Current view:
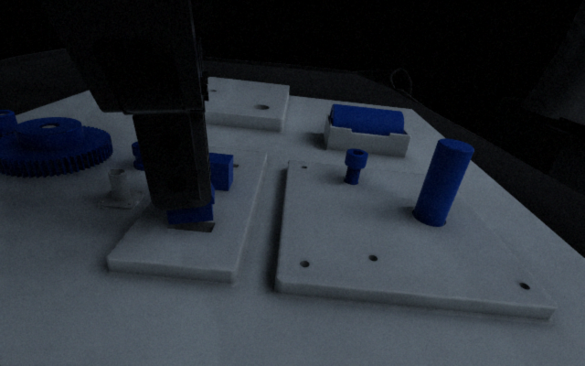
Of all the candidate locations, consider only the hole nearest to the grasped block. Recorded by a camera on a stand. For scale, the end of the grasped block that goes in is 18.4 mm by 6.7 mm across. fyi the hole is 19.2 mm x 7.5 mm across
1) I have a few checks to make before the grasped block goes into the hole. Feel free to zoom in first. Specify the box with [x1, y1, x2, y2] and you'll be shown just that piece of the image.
[140, 160, 240, 260]
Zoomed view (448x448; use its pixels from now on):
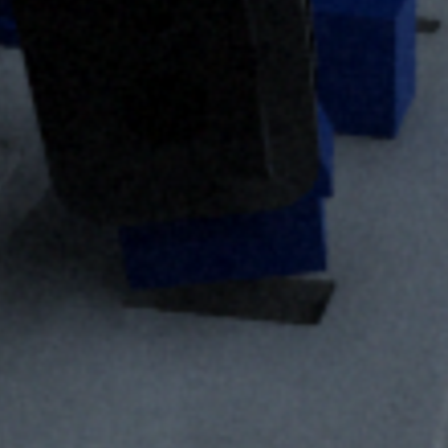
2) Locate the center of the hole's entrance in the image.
[230, 293]
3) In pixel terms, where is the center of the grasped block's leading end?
[231, 260]
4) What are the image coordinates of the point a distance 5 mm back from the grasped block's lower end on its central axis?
[225, 218]
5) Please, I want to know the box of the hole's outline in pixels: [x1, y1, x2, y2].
[120, 262, 335, 324]
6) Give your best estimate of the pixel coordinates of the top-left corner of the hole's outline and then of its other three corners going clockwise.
[146, 262], [335, 279], [317, 324], [120, 307]
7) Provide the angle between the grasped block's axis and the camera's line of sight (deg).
56
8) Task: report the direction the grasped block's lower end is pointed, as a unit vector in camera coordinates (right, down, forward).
[-0.04, 0.87, 0.49]
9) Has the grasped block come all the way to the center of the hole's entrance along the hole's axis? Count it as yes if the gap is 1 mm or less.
no
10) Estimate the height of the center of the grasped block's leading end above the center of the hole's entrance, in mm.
3.9
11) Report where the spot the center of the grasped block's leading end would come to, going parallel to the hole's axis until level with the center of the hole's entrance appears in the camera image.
[233, 292]
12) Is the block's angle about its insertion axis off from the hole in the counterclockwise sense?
Yes.
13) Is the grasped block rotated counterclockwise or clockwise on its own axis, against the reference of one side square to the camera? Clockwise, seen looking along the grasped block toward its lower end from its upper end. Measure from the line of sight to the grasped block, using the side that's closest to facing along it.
clockwise
